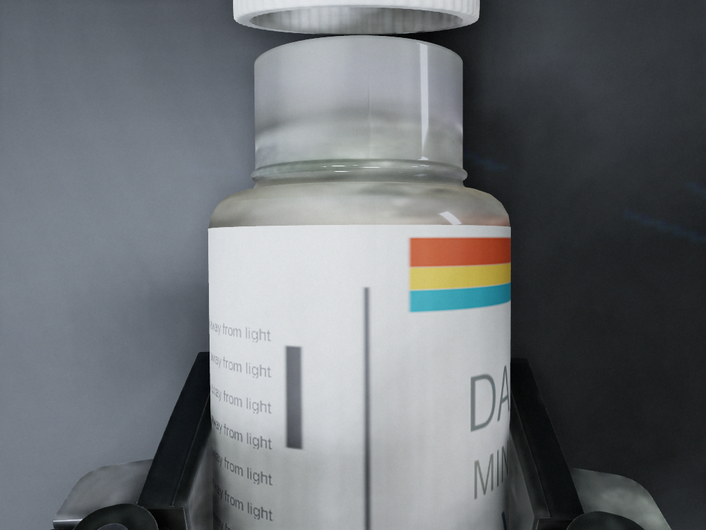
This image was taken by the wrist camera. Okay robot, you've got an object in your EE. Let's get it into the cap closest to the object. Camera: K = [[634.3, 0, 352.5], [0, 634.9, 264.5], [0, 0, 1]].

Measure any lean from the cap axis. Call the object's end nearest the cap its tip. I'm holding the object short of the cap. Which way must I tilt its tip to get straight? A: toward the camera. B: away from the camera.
A

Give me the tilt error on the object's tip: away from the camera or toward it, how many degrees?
Away from the camera, 12.2°

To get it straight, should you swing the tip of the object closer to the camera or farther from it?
closer
